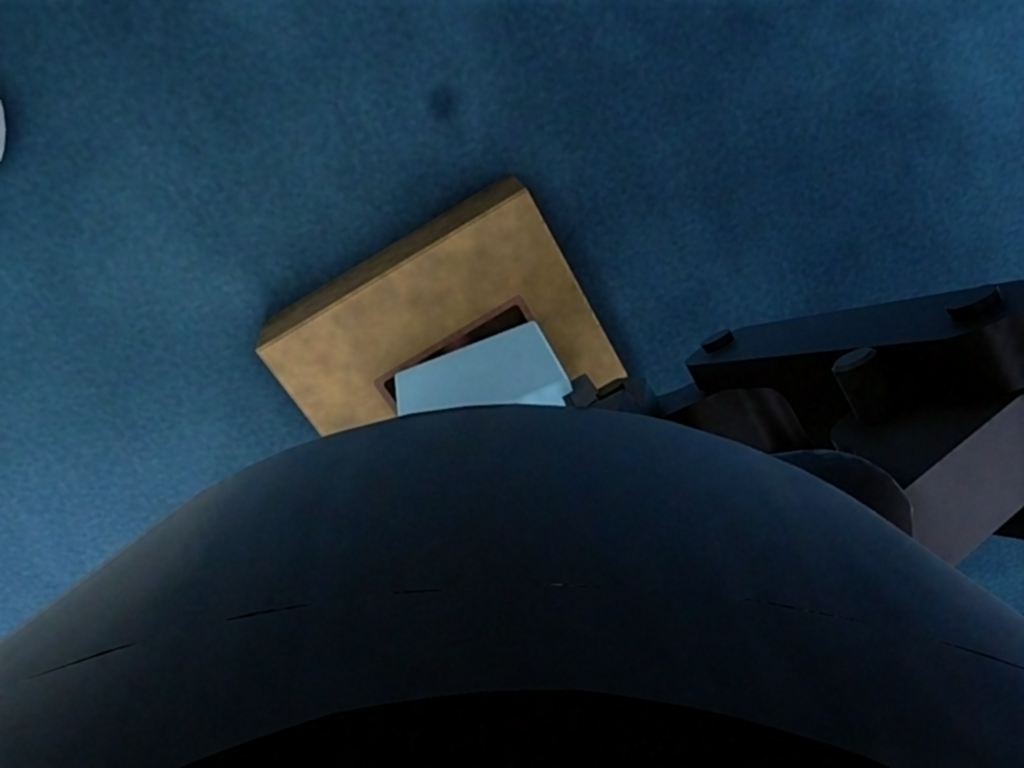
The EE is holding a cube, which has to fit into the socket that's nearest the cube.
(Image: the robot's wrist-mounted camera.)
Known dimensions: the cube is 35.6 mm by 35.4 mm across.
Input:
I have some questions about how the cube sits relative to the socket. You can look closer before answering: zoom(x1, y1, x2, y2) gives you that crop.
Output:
zoom(280, 290, 690, 700)
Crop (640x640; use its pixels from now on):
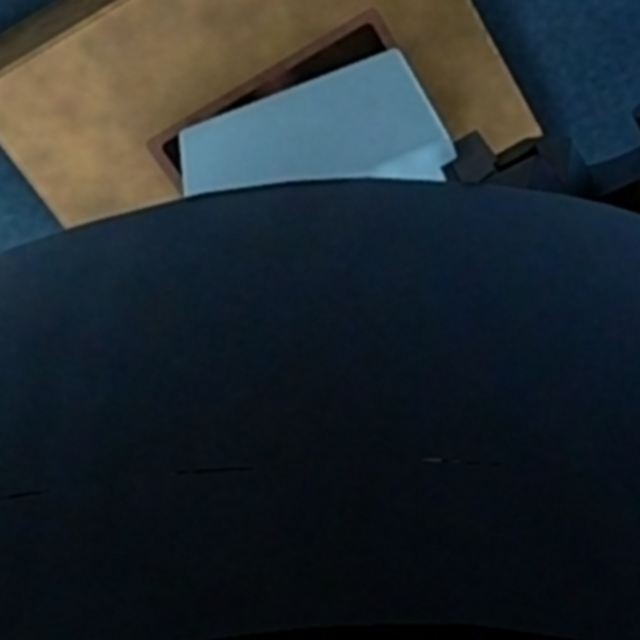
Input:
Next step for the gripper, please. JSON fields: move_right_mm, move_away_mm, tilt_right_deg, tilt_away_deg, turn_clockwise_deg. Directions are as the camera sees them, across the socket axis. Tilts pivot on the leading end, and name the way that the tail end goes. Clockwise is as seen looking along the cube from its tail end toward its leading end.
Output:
{"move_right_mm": 0.1, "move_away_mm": 0.1, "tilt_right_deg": 1, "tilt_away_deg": 1, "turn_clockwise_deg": -10}
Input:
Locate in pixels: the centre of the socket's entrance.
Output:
(323, 175)
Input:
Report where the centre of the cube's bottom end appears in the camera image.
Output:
(326, 185)
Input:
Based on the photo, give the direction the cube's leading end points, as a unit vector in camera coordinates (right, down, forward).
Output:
[-0.16, -0.39, 0.91]
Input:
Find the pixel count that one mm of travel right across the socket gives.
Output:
6.3
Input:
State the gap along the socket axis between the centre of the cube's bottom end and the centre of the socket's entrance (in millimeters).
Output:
3.8 mm
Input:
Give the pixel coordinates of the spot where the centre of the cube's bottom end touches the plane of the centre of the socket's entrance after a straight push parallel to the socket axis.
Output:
(323, 175)
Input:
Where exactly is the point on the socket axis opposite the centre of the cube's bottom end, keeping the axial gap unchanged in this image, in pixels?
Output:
(327, 185)
